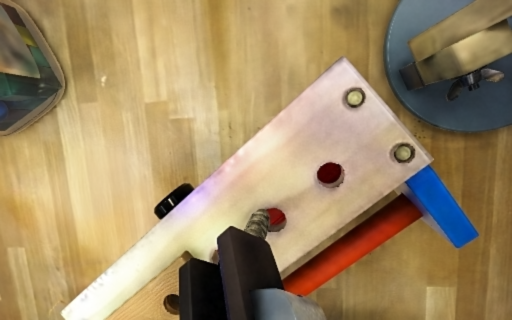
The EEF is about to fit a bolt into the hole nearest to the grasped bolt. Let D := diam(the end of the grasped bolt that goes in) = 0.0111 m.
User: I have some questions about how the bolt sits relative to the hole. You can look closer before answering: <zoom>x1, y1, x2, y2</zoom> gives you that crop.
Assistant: <zoom>210, 160, 310, 260</zoom>
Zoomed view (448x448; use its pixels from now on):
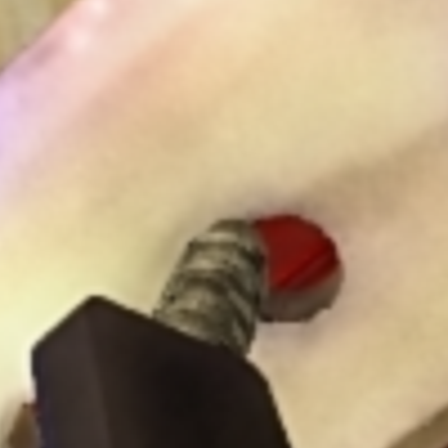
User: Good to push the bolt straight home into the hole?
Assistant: No. Tilt the bolt's back end 5° nearer to the camera, pivoting on its leading end. Shift the bolt 6.9 mm to the right and 1.4 mm further from the camera. Then guide it straight in.
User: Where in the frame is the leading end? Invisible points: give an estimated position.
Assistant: (234, 246)
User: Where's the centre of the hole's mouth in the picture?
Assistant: (284, 270)
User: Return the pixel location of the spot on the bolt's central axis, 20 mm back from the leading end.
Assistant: (203, 325)
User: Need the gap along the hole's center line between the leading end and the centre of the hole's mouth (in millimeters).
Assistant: 0.9 mm
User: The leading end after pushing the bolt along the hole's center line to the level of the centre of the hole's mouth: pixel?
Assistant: (235, 244)
